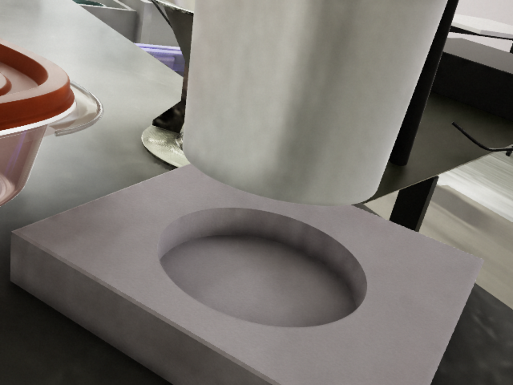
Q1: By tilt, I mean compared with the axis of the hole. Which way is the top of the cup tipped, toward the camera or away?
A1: away

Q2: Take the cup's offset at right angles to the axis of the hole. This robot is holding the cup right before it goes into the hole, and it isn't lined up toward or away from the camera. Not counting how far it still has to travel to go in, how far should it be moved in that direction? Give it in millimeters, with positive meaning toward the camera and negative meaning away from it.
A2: +8.6 mm

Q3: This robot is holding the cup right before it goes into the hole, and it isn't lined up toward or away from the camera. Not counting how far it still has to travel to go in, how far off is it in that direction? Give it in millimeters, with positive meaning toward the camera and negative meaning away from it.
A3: -8.6 mm

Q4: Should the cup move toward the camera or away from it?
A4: toward

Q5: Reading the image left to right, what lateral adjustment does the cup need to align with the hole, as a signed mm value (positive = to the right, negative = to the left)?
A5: +1.9 mm

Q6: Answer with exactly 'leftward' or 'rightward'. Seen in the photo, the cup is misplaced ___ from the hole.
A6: leftward
